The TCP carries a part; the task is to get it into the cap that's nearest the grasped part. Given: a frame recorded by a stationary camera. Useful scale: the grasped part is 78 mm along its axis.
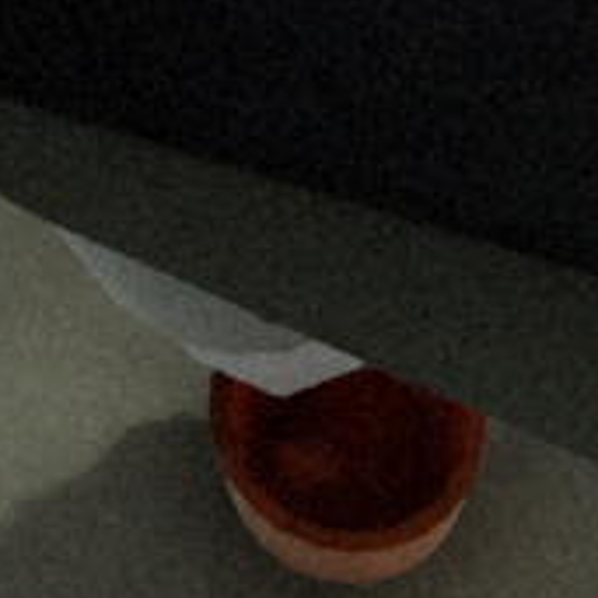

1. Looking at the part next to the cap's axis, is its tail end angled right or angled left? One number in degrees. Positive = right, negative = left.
-6
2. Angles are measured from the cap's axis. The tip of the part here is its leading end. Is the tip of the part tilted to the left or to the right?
The tip is tilted to the right.
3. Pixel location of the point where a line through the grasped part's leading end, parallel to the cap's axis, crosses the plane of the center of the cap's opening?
(281, 307)
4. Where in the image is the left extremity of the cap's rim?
(228, 410)
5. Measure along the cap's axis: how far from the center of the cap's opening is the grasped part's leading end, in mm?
6 mm
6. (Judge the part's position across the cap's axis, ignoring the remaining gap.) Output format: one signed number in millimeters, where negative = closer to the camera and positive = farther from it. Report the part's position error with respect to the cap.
8
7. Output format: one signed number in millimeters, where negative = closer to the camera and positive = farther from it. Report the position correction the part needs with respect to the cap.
-8
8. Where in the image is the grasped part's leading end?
(278, 278)
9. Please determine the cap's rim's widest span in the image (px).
245
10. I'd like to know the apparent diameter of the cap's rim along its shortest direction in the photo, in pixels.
226
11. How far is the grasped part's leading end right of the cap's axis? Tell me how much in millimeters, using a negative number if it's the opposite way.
-5
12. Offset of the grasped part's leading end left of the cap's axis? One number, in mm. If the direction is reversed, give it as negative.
5
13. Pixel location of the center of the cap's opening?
(351, 415)
